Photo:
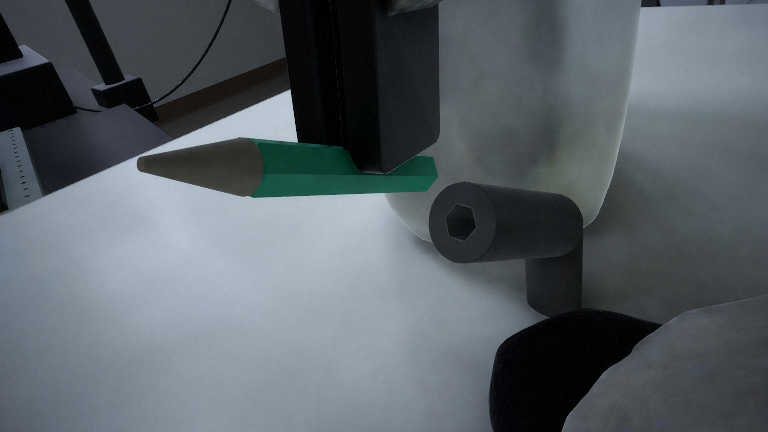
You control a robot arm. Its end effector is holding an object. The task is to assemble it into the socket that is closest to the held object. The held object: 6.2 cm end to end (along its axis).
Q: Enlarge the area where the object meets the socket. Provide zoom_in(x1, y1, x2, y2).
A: zoom_in(320, 40, 590, 310)
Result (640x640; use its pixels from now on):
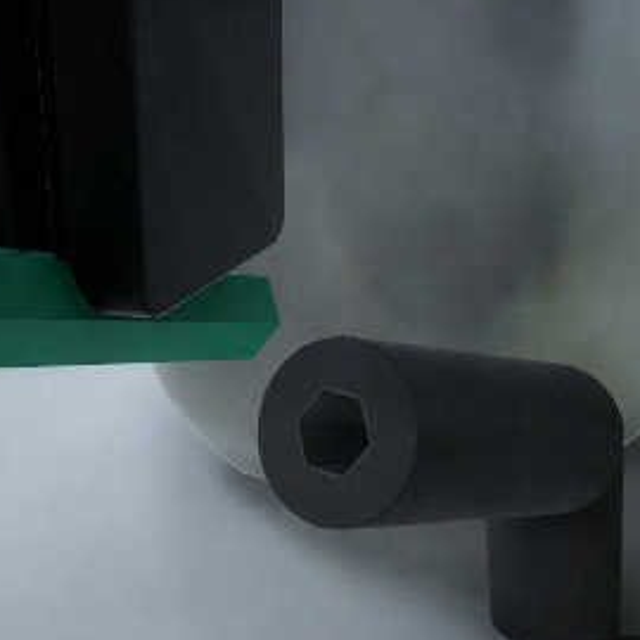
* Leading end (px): x=242, y=313
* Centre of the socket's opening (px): x=332, y=432
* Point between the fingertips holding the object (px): x=128, y=267
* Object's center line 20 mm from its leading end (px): x=111, y=310
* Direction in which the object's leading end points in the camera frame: [0.55, -0.06, 0.83]
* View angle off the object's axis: 29°
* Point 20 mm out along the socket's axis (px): x=203, y=429
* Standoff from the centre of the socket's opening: 18.1 mm
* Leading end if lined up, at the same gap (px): x=217, y=429
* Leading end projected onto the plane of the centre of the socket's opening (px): x=356, y=329
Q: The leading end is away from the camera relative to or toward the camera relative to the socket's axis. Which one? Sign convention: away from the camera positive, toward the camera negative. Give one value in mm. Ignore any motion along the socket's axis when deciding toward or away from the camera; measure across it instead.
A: -1.7
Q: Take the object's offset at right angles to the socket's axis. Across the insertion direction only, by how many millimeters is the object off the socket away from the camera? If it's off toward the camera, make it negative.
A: -1.7 mm
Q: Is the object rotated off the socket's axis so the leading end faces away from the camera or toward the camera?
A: Away
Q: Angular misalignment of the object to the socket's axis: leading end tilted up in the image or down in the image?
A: Up
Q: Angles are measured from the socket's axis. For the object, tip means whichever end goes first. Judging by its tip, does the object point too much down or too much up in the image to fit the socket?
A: up
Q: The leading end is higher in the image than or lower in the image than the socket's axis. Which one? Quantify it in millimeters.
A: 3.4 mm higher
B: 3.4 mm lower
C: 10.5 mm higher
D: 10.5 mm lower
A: C
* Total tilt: 11°
